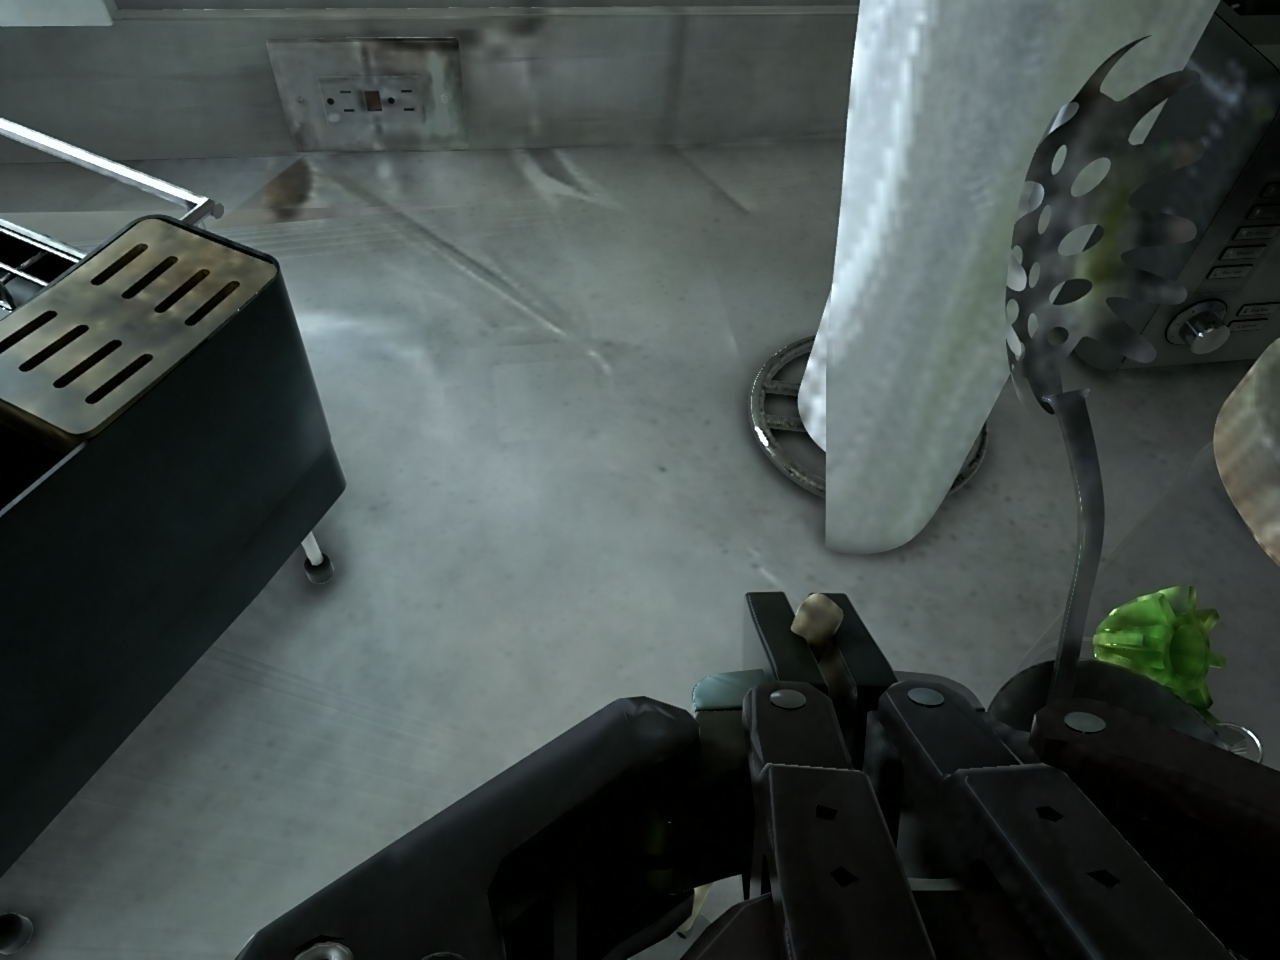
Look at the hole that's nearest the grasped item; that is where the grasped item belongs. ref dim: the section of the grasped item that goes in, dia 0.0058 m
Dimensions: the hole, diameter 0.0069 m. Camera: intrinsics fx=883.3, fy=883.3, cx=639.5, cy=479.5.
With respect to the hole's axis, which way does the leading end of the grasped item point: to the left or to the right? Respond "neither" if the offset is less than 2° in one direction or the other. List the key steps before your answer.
Leading end at (684, 923)
50 mm back along its center line: (697, 891)
If it were straight, that would be at (698, 891)
The difference has a component of 0.7 px to the left
At about 3.05 px/mm, that's 0.7 / 3.05 = 0.2 mm
Its top leans asin(0.2 / 50) = 0° that way
=> neither
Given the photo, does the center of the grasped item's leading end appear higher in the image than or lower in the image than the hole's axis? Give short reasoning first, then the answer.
Leading end at (684, 923), hole at (684, 928)
Gap along the axis ≈ 5.9 mm
Pushed straight in, it lands at (682, 926)
Its miss has a component of 2.1 px toward the top of the picture
Scale that way ≈ 2.93 px/mm
Offset = 2.1 / 2.93 = 0.7 mm
=> Higher
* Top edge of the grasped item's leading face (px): (683, 914)
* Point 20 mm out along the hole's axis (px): (689, 917)
